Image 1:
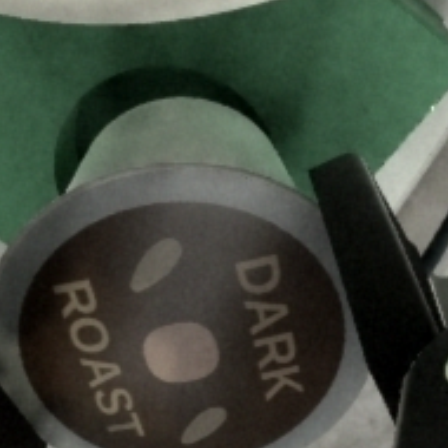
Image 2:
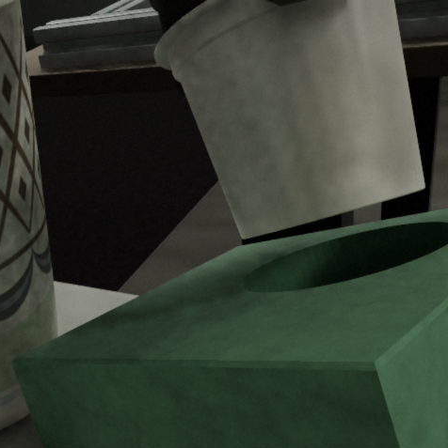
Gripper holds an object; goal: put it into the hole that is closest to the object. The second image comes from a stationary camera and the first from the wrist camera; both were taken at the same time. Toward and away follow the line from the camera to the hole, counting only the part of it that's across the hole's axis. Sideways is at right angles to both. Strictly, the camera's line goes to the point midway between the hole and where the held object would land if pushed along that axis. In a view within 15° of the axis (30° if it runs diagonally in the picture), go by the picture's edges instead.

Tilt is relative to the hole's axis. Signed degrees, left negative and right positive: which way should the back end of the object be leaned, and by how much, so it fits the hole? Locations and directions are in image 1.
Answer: -7°
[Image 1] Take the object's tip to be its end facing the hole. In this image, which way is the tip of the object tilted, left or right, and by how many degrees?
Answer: Left, 7 degrees
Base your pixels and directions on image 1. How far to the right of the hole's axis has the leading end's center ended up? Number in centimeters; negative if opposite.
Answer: 0.41
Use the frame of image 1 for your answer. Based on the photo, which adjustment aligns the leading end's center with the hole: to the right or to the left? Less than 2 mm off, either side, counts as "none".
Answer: Left
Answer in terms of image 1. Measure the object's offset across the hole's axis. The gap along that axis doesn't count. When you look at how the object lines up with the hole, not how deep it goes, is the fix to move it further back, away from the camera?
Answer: Yes
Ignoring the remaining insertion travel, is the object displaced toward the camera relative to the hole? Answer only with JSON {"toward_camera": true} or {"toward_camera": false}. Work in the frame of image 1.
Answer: {"toward_camera": true}
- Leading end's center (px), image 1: (181, 195)
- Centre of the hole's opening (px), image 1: (164, 176)
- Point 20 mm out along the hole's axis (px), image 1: (146, 225)
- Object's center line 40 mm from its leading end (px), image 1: (180, 329)
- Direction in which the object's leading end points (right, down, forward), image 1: [0.01, -0.51, 0.86]
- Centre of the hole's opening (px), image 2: (342, 255)
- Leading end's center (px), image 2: (328, 215)
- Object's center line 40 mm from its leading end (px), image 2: (276, 33)
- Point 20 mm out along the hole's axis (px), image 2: (314, 162)
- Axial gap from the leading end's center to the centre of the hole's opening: 0.83 cm
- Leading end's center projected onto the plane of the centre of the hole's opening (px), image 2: (339, 252)
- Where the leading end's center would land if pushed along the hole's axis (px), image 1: (187, 176)
